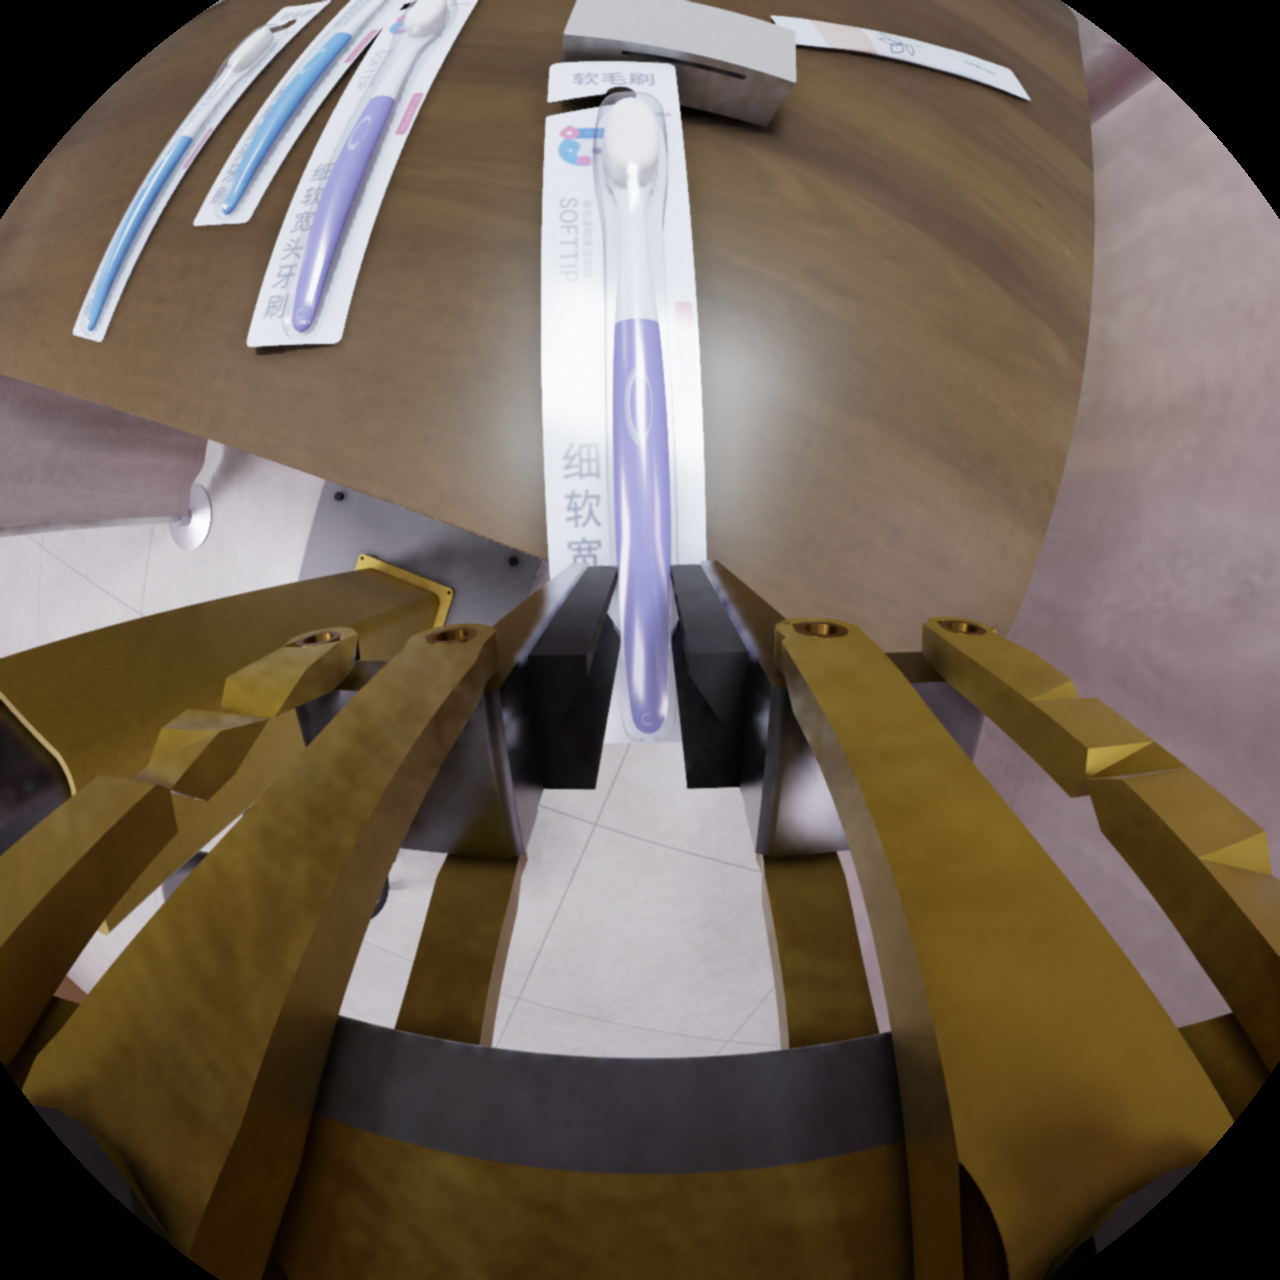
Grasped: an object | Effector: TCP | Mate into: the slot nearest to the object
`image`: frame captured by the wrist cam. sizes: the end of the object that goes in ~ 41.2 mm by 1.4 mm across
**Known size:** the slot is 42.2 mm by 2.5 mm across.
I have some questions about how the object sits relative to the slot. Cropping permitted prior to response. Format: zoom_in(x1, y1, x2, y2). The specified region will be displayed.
zoom_in(440, 20, 920, 500)
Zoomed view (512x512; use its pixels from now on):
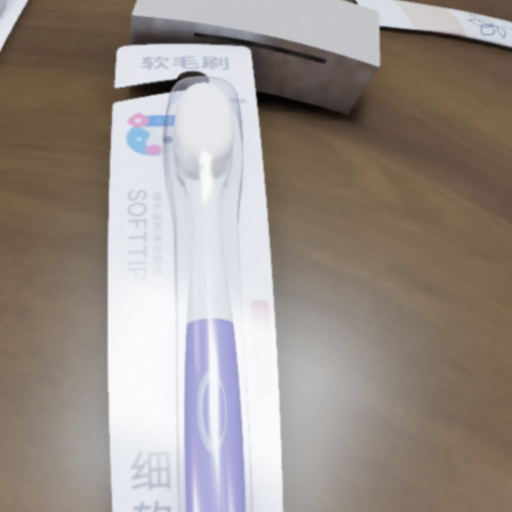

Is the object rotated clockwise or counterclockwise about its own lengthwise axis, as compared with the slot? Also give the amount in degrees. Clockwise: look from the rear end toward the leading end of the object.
4° counterclockwise

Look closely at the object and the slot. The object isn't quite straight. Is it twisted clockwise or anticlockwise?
anticlockwise

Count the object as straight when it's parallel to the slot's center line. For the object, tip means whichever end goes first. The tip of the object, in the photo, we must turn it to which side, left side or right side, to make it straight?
right

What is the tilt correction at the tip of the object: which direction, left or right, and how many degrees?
Right, 9°

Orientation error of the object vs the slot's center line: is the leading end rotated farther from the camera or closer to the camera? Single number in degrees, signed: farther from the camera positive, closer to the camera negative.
-1

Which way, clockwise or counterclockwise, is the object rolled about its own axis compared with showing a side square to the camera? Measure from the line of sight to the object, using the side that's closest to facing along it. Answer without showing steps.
Clockwise

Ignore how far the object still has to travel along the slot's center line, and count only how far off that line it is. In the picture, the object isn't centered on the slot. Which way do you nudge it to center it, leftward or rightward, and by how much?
Rightward, 23.5 mm

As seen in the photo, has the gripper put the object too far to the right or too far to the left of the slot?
It has put it too far to the left.
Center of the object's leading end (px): (183, 44)
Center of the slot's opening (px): (260, 45)
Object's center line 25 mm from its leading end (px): (185, 91)
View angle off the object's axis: 40°
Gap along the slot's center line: 0.0037 m
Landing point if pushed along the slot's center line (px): (185, 38)
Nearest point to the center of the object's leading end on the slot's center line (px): (259, 51)
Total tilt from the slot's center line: 9°
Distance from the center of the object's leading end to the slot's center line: 0.0236 m
